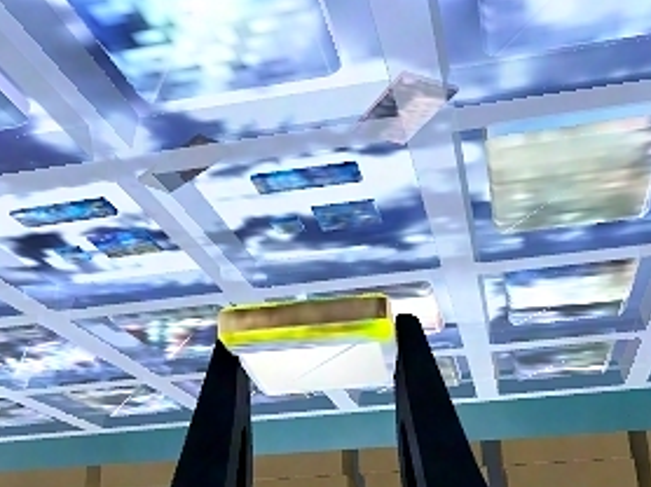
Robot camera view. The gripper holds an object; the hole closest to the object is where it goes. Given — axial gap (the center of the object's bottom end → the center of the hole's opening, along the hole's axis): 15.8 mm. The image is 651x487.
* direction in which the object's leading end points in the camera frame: [-0.05, -0.93, 0.37]
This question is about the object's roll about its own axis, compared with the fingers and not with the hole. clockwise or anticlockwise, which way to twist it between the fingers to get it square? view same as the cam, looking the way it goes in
clockwise
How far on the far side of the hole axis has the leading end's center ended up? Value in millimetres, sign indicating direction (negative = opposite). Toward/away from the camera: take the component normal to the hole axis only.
+8.4
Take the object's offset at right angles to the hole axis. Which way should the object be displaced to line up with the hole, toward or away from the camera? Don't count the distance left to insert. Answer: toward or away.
toward
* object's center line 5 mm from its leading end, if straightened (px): [318, 363]
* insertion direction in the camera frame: [-0.04, -0.94, 0.34]
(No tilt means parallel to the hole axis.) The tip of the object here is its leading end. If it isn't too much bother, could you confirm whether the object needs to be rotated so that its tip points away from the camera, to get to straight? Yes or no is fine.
No
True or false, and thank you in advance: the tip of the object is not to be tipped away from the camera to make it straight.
True
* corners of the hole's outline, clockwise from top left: [152, 174], [406, 138], [442, 267], [253, 288]
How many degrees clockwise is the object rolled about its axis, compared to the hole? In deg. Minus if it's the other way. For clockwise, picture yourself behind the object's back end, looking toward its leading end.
+5
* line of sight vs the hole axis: 64°
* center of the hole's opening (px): [316, 227]
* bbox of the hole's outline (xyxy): [152, 138, 442, 288]
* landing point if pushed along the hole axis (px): [316, 248]
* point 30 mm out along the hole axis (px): [320, 405]
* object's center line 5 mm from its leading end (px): [319, 362]
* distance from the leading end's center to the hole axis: 8.4 mm
